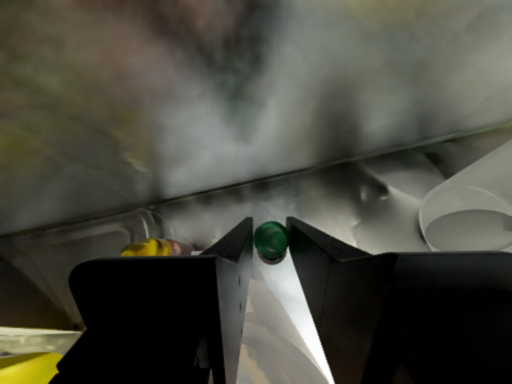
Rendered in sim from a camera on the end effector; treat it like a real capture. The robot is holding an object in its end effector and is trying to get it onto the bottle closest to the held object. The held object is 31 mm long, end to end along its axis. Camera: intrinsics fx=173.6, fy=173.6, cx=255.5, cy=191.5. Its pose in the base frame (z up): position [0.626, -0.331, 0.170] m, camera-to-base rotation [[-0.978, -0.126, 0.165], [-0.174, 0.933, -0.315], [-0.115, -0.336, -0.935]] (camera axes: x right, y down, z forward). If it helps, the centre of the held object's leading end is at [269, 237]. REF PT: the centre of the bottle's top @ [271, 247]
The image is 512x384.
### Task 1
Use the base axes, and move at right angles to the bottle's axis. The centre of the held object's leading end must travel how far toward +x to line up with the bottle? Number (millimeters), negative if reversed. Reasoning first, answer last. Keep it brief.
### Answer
Move to the right ≈ 1.3 mm, along [-0.98, -0.17, 0.00]
Move toward the bottom of the picture ≈ 5.9 mm, along [-0.17, 0.98, 0.00]
x: 1.3 × -0.98 + 5.9 × -0.17 = -2.3 mm
So: -2.3
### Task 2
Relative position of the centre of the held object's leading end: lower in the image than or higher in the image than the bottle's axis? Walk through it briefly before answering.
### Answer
Lower end at [269, 237], bottle at [271, 247]
Gap along the axis ≈ 5.9 mm
Pushed straight on, it lands at [269, 238]
Its miss has a component of 9.4 px toward the top of the picture
Scale that way ≈ 1.59 px/mm
Offset = 9.4 / 1.59 = 5.9 mm
So: higher
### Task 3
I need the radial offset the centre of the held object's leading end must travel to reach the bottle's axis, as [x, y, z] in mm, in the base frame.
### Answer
[-2.3, 5.6, 0.0]
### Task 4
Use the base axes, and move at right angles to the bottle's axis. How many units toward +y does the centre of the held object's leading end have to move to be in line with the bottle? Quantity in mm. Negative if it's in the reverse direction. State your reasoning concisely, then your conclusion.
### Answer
Move to the right ≈ 1.3 mm, along [-0.98, -0.17, 0.00]
Move toward the bottom of the picture ≈ 5.9 mm, along [-0.17, 0.98, 0.00]
y: 1.3 × -0.17 + 5.9 × 0.98 = 5.6 mm
So: 5.6
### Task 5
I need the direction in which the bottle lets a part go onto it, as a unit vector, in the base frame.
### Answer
[0.00, 0.00, -1.00]
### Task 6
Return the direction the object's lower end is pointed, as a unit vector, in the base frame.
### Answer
[0.15, -0.09, -0.98]
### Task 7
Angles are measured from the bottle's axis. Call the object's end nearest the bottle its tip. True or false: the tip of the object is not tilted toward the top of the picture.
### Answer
False
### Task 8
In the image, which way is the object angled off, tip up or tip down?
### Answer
Tip up
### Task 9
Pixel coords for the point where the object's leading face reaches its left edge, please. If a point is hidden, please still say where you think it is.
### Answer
[252, 238]
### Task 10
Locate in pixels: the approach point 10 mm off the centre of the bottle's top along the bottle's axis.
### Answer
[271, 247]
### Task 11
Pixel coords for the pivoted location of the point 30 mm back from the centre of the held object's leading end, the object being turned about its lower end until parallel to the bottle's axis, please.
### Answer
[266, 232]
